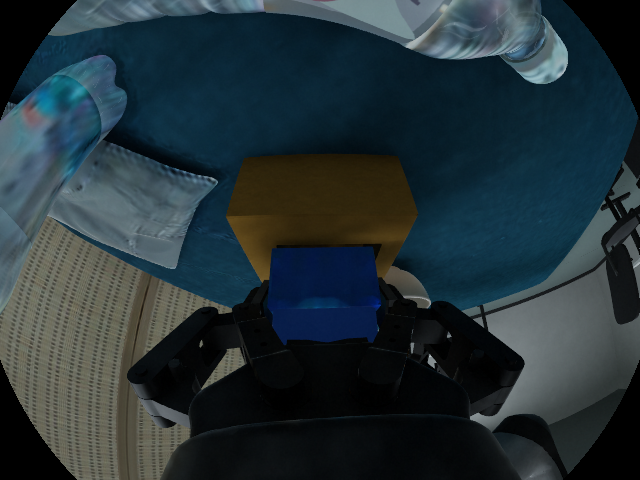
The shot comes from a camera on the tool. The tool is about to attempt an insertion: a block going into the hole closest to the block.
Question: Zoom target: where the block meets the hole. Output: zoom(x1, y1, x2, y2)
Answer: zoom(220, 190, 420, 390)
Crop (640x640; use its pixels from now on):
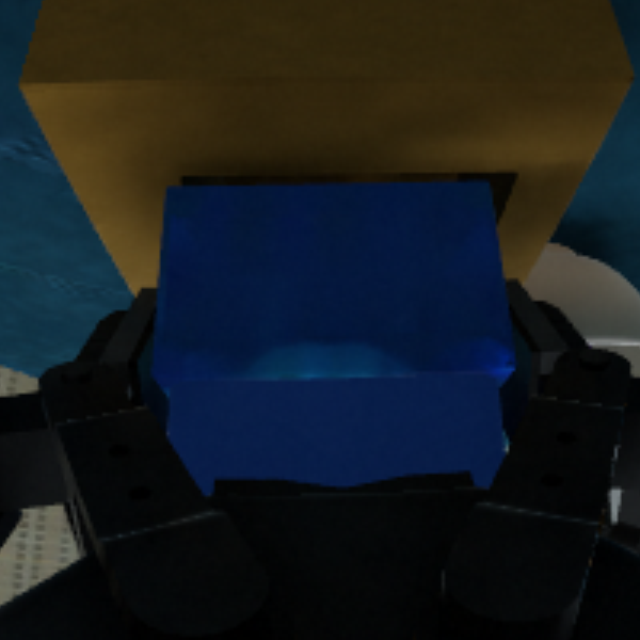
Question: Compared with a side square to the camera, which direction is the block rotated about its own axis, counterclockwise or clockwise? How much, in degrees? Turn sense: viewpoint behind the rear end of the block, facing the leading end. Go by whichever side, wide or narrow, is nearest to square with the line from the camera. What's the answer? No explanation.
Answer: clockwise, 1°
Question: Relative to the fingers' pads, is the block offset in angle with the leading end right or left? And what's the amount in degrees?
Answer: 0°
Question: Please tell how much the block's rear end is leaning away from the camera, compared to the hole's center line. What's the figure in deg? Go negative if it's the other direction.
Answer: 0
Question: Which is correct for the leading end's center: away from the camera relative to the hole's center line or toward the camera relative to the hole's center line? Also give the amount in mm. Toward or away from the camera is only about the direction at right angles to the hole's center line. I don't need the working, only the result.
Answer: toward, 3.5 mm
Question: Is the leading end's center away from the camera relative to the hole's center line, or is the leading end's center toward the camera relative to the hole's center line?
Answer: toward
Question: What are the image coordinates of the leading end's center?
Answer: (327, 256)
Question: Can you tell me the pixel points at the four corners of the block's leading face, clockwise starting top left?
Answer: (164, 186), (492, 180), (444, 304), (207, 308)
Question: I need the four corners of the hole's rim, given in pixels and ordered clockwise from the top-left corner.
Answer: (178, 175), (520, 171), (466, 300), (221, 304)
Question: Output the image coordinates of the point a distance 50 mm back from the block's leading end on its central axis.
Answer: (333, 479)
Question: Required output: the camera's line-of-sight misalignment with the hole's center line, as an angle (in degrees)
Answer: 64°
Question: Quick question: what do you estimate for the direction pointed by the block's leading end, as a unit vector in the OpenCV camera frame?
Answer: [-0.02, -0.84, 0.54]
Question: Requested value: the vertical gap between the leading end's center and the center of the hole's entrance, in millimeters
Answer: 3.0 mm
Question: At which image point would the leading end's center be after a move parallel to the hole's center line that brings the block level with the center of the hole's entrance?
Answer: (327, 243)
